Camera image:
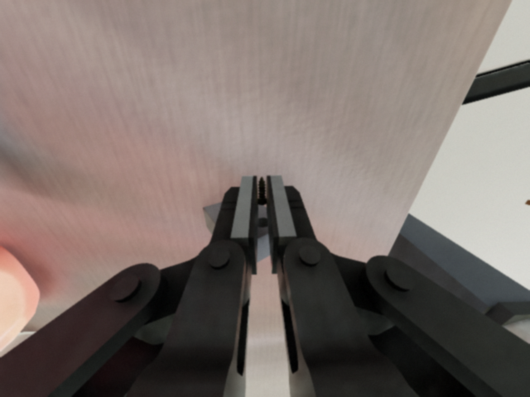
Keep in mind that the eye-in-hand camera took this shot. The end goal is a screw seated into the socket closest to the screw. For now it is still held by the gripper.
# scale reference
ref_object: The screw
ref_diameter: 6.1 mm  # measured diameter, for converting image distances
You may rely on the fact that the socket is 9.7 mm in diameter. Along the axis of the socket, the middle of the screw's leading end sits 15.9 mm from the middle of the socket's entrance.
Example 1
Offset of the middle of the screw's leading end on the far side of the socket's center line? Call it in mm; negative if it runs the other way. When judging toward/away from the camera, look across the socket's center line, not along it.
-5.4
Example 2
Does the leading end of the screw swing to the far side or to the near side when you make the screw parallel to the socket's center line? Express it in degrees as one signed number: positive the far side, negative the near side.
-3.9
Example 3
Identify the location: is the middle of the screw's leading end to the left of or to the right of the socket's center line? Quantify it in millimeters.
Left, 0.2 mm
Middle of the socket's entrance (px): [262, 222]
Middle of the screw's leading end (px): [262, 203]
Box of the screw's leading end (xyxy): [256, 199, 268, 206]
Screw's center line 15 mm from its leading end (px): [261, 176]
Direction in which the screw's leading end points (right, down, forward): [0.01, 0.86, 0.51]
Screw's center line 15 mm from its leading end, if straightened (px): [262, 175]
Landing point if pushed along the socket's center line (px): [262, 227]
